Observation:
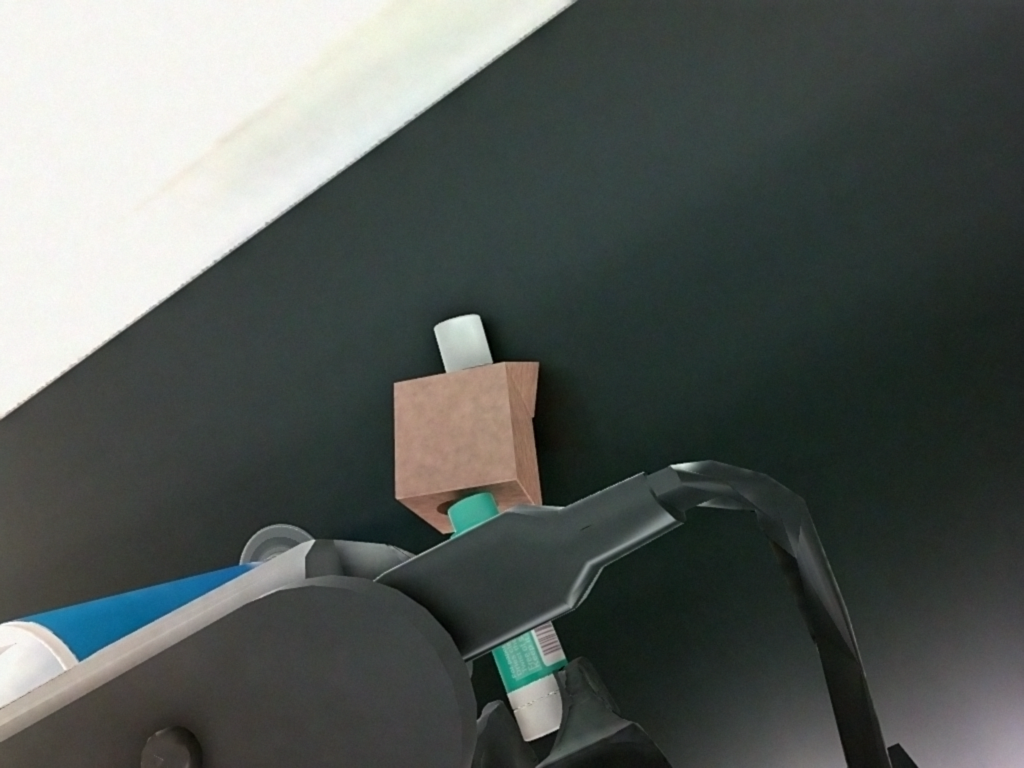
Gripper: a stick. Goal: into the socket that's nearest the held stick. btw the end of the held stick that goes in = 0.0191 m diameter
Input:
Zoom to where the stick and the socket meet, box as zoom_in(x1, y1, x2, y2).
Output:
zoom_in(300, 370, 650, 720)
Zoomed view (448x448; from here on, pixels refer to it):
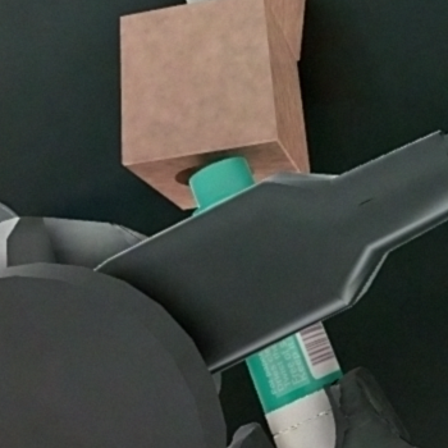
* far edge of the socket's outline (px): (215, 186)
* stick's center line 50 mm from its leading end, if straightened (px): (232, 388)

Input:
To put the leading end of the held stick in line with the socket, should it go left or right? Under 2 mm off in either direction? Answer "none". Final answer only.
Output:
none
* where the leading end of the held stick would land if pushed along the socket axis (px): (216, 157)
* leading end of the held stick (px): (217, 170)
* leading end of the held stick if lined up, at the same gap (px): (215, 188)

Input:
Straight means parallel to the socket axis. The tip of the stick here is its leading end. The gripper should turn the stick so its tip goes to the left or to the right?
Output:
So the tip goes to the right.

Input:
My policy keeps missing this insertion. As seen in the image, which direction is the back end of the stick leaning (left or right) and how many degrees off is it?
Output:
Right, 17 degrees
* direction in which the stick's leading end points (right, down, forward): [-0.38, -0.83, 0.40]
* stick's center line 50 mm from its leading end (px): (295, 371)
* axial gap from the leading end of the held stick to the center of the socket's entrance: 3.5 mm

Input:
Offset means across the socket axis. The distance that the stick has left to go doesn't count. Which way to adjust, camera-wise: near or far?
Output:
Far.
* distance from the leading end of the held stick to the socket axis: 15.2 mm
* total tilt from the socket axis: 17°
